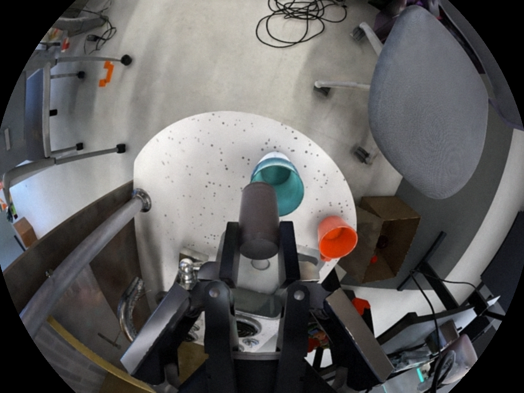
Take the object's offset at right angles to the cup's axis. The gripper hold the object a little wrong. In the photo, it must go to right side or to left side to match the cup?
Right side
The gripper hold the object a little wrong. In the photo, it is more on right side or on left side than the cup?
Left side
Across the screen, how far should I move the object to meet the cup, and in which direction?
14.1 mm to the right
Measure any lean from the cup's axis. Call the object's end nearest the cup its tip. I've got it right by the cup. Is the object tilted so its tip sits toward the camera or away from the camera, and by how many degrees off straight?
Tip toward the camera, 16.9°
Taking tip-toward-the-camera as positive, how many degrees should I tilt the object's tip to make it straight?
-16.9 degrees
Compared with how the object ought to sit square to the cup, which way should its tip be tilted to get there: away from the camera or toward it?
Away from the camera
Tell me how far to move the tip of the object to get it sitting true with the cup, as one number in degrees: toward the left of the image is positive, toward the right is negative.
-4.9°
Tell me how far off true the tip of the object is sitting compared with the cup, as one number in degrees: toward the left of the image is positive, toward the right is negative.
4.9°
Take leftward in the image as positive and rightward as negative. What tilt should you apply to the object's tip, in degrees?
-4.9°
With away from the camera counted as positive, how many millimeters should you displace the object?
2.5 mm
